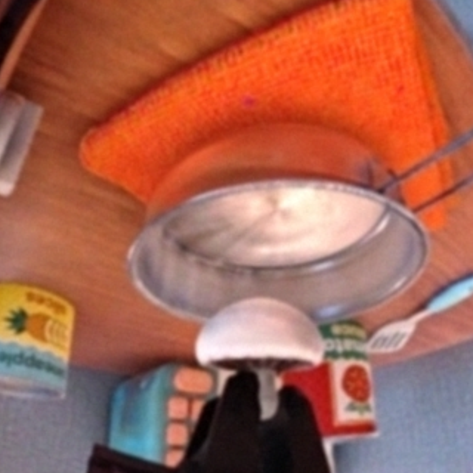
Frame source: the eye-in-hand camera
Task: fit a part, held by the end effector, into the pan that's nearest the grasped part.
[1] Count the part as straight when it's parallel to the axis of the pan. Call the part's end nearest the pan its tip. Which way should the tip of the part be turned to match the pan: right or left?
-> Left
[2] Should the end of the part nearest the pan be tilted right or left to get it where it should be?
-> left
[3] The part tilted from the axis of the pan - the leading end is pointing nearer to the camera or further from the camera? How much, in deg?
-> Nearer, 7°
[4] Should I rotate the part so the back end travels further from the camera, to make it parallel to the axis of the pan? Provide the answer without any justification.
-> No
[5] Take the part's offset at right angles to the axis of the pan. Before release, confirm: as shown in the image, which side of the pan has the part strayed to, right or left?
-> Left
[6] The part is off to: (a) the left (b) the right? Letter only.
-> a
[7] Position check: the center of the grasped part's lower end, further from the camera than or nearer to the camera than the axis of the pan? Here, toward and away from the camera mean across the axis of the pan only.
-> Further
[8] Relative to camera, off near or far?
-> Far
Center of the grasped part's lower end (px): [260, 300]
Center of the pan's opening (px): [277, 279]
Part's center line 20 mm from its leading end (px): [260, 354]
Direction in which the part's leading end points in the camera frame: [0.02, -0.94, 0.33]
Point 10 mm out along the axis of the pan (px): [279, 307]
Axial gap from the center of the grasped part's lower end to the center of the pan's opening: 0 mm
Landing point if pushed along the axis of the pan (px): [260, 299]
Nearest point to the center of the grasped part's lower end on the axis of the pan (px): [277, 279]
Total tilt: 7°
